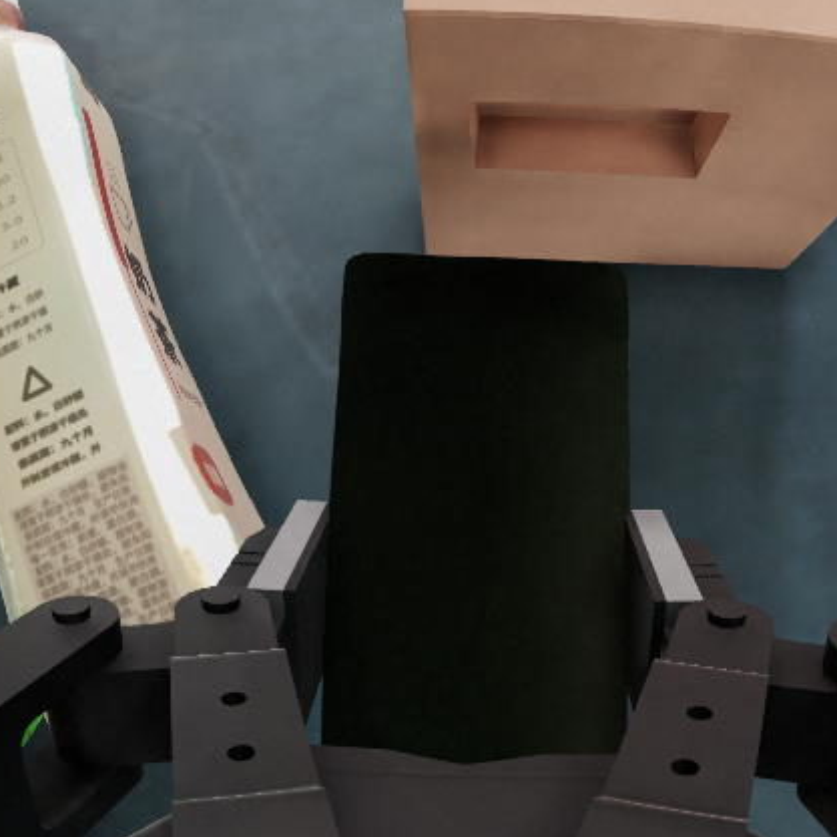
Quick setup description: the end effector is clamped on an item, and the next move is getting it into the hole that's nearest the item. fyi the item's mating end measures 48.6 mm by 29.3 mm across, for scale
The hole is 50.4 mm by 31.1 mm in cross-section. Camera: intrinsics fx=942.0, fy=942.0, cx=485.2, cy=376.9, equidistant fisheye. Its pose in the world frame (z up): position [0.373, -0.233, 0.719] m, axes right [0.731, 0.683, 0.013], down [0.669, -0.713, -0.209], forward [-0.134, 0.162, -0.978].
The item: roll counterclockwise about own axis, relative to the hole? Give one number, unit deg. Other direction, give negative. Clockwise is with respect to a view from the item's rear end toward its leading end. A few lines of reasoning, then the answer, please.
Across its leading end, its midline runs from (354, 277) to (608, 290)
Matched to the hole, that would run from (355, 279) to (609, 288)
So it's rolled about 3° clockwise
So: -3

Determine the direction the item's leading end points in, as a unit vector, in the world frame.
[-0.66, 0.75, -0.04]

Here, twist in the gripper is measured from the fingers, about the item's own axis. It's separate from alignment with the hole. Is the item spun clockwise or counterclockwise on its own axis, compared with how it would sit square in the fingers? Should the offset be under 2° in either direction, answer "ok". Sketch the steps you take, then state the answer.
Across its leading end, its midline runs from (354, 277) to (608, 290)
Square in the fingers, that would run from (355, 280) to (609, 287)
So it's rolled about 5° clockwise
So: clockwise

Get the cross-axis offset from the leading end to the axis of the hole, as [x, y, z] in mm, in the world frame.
[16.0, 14.4, -6.3]

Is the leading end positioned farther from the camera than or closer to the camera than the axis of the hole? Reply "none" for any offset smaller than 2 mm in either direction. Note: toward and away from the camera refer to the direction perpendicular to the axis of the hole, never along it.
closer

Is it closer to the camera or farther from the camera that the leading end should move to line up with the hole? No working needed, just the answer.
farther

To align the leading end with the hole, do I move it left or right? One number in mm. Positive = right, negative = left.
21.0

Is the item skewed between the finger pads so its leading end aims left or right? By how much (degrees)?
0°

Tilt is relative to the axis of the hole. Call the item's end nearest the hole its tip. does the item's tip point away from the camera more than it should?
yes

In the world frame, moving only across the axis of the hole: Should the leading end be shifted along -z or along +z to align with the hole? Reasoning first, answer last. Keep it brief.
Move right ≈ 21.0 mm, along [0.74, 0.67, 0.07]
Move farther from the camera ≈ 7.8 mm, along [0.05, 0.05, -1.00]
z: 21.0 × 0.07 + 7.8 × -1.0 = -6.3 mm
So: -z

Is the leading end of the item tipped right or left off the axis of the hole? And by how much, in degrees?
0°

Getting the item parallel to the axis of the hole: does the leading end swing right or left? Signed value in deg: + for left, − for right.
0

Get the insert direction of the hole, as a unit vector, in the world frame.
[-0.67, 0.74, 0.00]

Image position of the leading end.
(482, 283)

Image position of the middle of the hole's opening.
(592, 141)

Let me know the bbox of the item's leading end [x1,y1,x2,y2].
[351, 249, 620, 312]

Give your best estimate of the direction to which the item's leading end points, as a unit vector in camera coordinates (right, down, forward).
[0.03, -0.97, 0.25]

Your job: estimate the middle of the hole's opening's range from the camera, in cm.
19.2 cm

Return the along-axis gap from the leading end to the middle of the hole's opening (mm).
32.8 mm

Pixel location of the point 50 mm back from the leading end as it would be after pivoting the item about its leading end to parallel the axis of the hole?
(477, 560)
